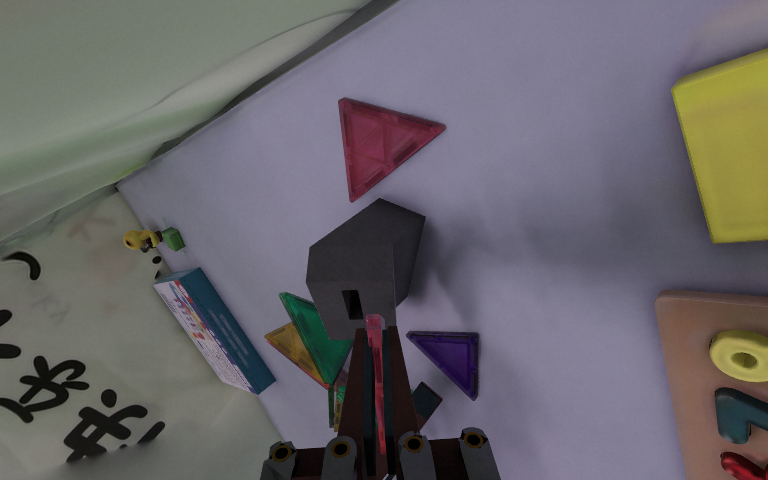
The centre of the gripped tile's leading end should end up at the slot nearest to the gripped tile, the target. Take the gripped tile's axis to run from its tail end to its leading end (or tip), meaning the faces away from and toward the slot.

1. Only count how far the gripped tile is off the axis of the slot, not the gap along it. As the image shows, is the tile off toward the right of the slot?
Yes
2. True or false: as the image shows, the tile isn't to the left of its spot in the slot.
True
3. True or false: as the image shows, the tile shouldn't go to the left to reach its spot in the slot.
False
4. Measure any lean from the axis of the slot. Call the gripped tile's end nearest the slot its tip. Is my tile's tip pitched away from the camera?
Yes.
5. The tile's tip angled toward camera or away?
away
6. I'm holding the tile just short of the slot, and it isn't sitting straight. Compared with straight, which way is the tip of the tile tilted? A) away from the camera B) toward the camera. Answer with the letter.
A
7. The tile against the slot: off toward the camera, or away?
toward the camera
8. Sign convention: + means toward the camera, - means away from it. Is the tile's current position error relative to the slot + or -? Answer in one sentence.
The error is +.
